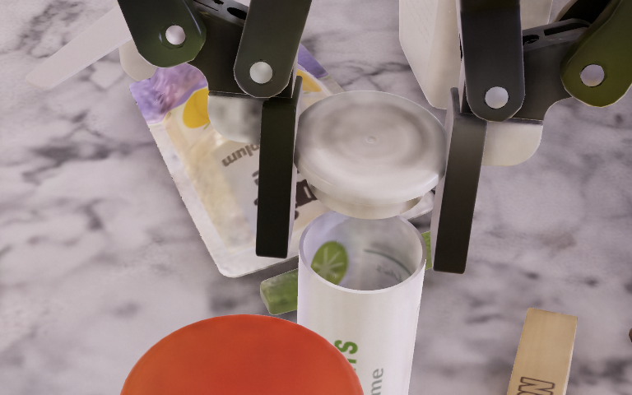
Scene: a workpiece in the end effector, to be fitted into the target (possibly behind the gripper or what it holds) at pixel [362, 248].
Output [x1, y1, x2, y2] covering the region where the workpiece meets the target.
[220, 100, 500, 380]
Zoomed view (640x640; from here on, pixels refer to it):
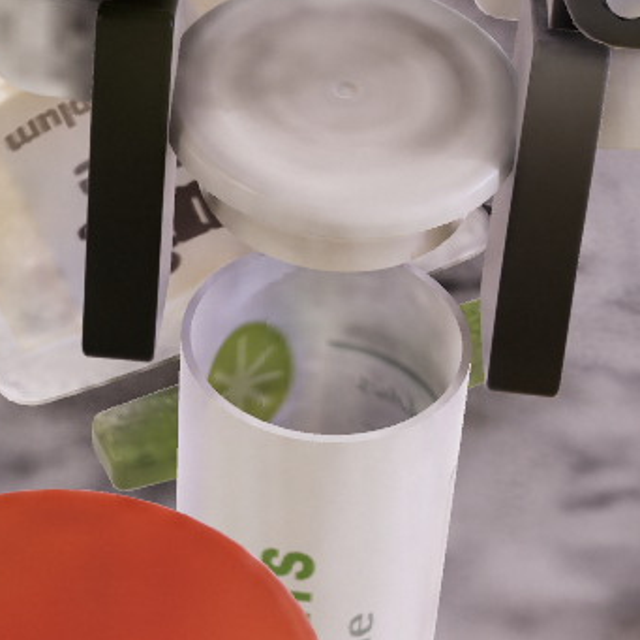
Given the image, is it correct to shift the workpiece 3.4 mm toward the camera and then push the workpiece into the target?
Not yet. Swing the workpiece's top 4 degrees away from the camera, pivoting on its lower end. Then make that move, and guide it straight in.
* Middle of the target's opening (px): x=326, y=338
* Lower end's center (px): x=335, y=172
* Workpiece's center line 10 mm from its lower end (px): x=344, y=96
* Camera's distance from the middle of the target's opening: 26.6 cm
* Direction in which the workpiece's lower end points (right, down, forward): [-0.05, 0.71, 0.70]
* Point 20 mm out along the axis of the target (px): x=337, y=187
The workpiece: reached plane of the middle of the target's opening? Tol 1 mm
No
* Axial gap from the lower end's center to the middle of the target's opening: 19.1 mm
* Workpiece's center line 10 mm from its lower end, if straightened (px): x=341, y=91
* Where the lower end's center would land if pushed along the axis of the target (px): x=325, y=315
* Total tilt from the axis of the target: 4 degrees
